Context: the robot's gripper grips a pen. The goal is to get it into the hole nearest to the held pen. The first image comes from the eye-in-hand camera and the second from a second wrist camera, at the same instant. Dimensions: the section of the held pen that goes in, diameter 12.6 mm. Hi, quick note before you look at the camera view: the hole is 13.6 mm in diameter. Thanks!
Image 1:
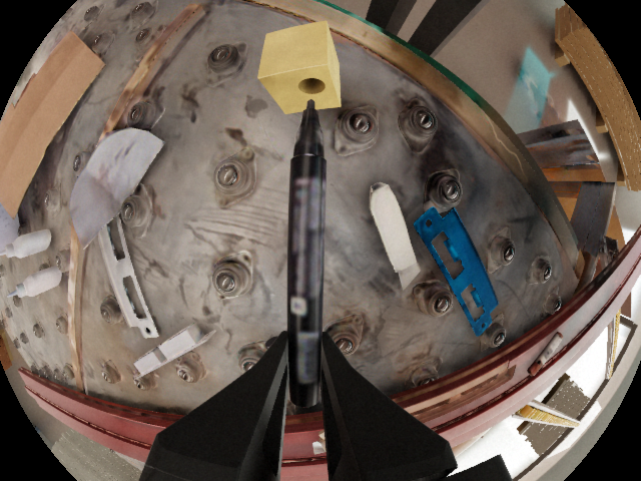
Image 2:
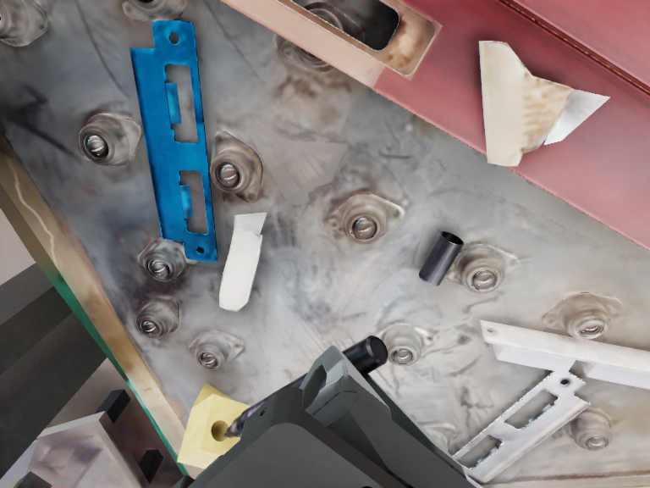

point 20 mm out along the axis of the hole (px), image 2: (234, 423)
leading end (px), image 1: (311, 99)
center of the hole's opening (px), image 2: (220, 430)
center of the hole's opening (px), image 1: (311, 86)
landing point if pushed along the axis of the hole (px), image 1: (311, 77)
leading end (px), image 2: (225, 435)
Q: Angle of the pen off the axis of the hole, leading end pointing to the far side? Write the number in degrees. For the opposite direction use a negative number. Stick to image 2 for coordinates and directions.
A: -3
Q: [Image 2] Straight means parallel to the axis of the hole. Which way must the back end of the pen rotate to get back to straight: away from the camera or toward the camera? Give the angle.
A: Toward the camera, 3°
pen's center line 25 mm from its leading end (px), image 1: (308, 148)
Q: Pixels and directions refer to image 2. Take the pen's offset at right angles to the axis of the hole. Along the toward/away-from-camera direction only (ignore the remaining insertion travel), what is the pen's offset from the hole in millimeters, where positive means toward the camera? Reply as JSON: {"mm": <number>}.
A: {"mm": 5.9}
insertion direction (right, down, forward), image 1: [0.00, -1.00, 0.03]
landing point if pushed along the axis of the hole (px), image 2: (215, 441)
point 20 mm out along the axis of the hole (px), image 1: (311, 118)
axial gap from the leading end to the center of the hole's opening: 14.2 mm
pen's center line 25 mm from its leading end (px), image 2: (245, 424)
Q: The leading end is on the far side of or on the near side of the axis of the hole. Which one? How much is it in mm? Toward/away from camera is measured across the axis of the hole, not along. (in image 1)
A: near side, 7.3 mm
